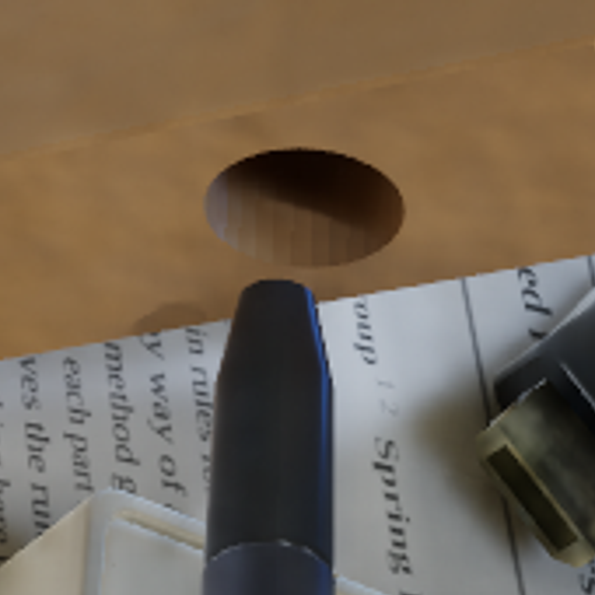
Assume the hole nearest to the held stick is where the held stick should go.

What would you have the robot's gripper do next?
It's lined up and straight, so slide it straight in.

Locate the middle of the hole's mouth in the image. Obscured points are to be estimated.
(304, 209)

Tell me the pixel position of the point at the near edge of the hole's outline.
(306, 148)

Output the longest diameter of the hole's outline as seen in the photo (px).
201

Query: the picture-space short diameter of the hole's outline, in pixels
119

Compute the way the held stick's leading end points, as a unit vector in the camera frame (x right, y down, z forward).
[0.08, -0.77, 0.63]

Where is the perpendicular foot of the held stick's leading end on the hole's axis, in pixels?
(301, 277)

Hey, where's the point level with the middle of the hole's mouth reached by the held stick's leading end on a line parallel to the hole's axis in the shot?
(280, 221)

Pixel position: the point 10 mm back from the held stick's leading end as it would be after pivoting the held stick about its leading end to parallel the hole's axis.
(271, 416)

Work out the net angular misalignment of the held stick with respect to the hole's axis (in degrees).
1
